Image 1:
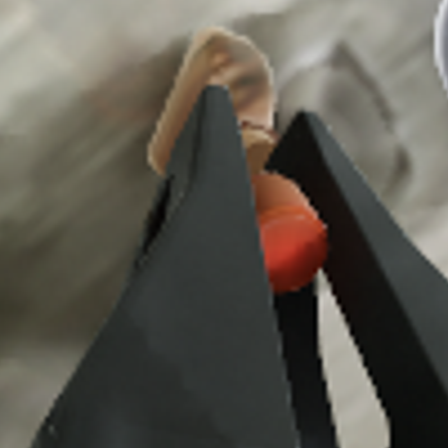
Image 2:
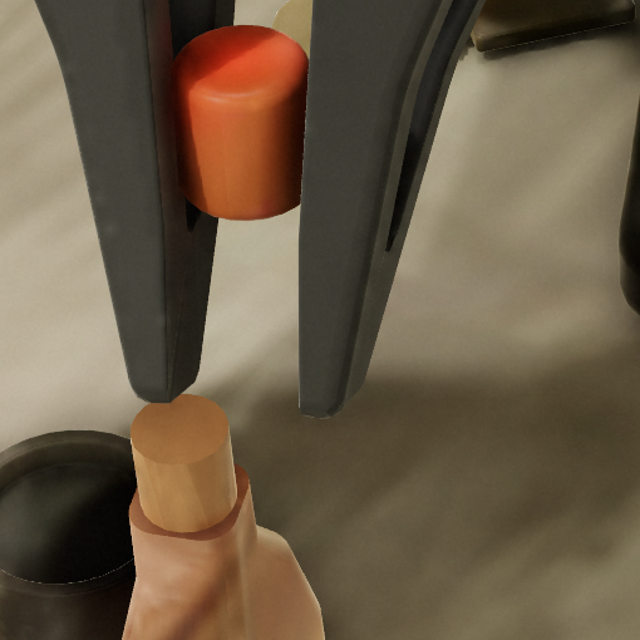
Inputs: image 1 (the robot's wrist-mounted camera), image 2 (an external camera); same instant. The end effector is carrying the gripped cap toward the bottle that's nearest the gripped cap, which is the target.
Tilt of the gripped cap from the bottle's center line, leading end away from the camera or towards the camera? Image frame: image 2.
Towards
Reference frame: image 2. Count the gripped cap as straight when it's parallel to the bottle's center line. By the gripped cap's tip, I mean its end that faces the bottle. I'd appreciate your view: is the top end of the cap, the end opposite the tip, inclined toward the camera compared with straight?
No
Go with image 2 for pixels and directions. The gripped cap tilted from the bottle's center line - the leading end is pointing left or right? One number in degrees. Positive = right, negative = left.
-1
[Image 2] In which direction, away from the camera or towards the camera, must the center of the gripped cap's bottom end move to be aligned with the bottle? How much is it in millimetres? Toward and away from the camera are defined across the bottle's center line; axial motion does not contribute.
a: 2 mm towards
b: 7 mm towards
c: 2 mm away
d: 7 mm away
c
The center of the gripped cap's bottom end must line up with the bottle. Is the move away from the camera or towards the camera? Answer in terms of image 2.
Away
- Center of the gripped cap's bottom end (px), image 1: [259, 213]
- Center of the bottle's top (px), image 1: [262, 166]
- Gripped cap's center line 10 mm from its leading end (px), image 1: [277, 242]
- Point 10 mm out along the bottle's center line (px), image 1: [279, 183]
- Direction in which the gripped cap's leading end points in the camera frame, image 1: [-0.20, -0.30, 0.93]
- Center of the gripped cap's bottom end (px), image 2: [250, 182]
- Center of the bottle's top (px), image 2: [179, 429]
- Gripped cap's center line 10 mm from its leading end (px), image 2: [242, 91]
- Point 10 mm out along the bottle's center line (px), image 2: [168, 354]
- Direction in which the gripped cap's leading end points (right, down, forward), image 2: [0.04, 0.76, 0.65]
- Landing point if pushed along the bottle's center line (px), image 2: [278, 434]
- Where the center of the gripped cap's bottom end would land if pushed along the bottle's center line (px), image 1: [210, 154]
